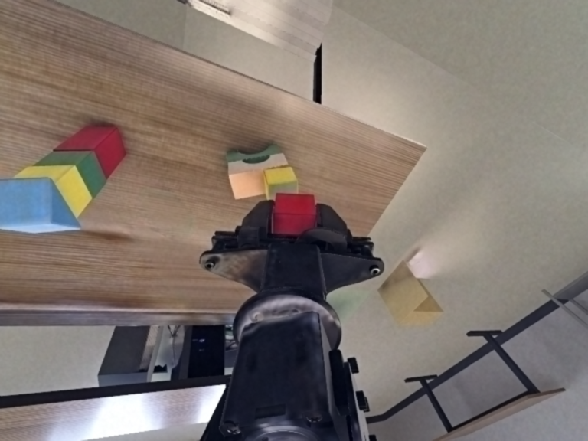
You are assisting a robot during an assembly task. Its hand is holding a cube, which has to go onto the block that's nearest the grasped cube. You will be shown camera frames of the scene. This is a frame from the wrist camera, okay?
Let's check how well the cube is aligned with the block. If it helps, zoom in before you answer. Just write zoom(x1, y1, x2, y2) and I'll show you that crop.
zoom(210, 150, 340, 280)
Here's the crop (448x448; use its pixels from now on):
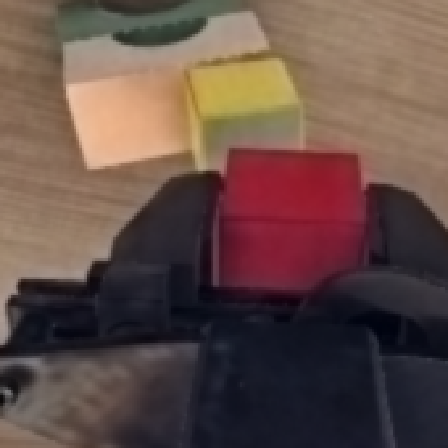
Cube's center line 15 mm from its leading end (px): (290, 236)
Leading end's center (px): (290, 200)
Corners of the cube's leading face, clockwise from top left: (228, 145), (359, 152), (348, 251), (227, 246)
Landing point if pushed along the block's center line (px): (263, 127)
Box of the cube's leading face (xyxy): [227, 145, 359, 251]

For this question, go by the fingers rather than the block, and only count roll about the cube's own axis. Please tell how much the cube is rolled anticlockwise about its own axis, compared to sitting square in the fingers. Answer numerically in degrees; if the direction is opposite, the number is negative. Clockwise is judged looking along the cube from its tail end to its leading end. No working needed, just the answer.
0

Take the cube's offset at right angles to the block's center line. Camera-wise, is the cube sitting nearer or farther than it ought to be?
nearer

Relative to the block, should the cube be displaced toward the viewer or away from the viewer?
Away from the viewer

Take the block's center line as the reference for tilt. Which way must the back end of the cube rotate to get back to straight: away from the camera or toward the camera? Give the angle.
Away from the camera, 7°

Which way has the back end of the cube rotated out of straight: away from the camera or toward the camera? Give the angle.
Toward the camera, 7°
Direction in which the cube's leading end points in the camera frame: [0.01, -0.57, 0.82]

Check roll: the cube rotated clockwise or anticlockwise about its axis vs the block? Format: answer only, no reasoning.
Clockwise

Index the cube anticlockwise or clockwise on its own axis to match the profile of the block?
Anticlockwise
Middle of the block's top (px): (254, 158)
